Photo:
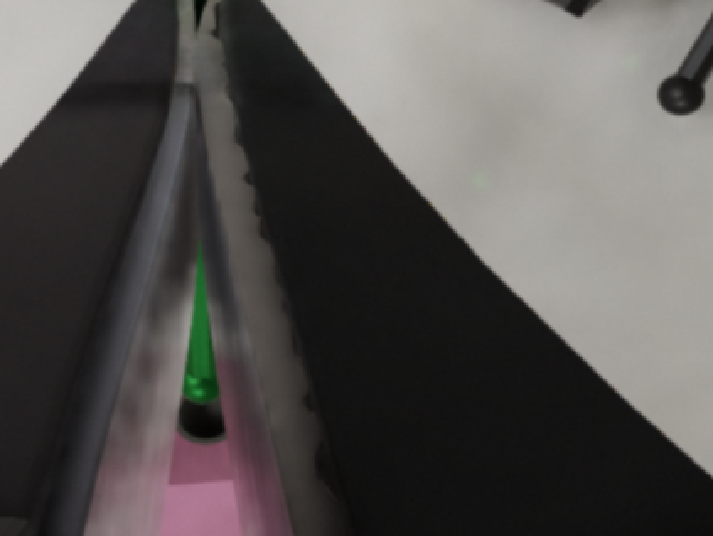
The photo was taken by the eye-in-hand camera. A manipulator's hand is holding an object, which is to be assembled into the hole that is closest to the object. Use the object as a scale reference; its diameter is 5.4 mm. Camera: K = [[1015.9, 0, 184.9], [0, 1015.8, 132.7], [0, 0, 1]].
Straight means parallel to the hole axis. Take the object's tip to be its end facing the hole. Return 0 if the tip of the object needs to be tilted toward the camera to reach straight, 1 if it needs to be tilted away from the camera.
1
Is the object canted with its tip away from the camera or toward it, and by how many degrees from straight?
Tip toward the camera, 10°
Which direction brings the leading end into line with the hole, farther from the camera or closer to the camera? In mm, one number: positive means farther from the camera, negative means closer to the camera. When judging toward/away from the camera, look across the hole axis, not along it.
2.8
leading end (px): (203, 397)
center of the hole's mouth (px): (206, 414)
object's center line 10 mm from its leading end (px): (200, 323)
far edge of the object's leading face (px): (202, 382)
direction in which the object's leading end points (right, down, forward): [0.03, 0.89, 0.46]
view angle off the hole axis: 37°
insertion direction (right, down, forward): [0.04, 0.80, 0.60]
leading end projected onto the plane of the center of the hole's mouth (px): (204, 435)
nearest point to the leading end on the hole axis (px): (204, 376)
